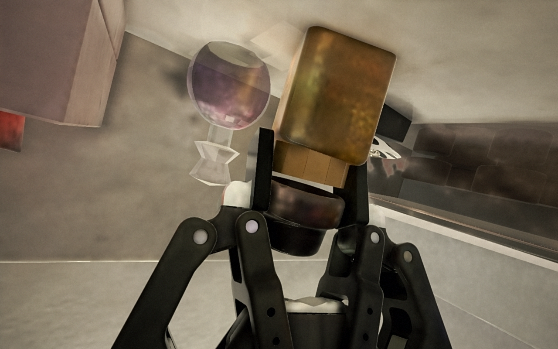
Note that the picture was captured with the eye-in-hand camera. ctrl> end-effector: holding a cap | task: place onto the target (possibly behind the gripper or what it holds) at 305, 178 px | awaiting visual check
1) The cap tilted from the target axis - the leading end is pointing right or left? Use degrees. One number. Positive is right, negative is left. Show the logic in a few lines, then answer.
Leading end at x=301, y=185
30 mm back along its center line: x=285, y=241
If it were straight, that would be at x=287, y=242
The difference has a component of 2.3 px left
At about 1.96 px/mm, that's 2.3 / 1.96 = 1.2 mm
Its rear end leans asin(1.2 / 30) = 2° that way, so its leading end points right
Final answer: 2

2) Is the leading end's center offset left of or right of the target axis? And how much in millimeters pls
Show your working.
Leading end at x=301, y=185, target at x=305, y=178
Gap along the axis ≈ 3.9 mm
Pushed straight on, it lands at x=303, y=178
Its miss has a component of 1.4 px left
Scale that way ≈ 1.98 px/mm
Offset = 1.4 / 1.98 = 0.7 mm
Final answer: 0.7 mm left

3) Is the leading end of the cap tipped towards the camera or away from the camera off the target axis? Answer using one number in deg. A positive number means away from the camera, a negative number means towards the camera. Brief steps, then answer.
Leading end at x=301, y=185
30 mm back along its center line: x=285, y=241
If it were straight, that would be at x=287, y=242
The difference has a component of 0.7 px away from the camera
At about 0.54 px/mm, that's 0.7 / 0.54 = 1.3 mm
Its rear end leans asin(1.3 / 30) = 2° that way, so its leading end points towards the camera
Final answer: -2
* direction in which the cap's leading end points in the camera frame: [0.28, -0.96, -0.08]
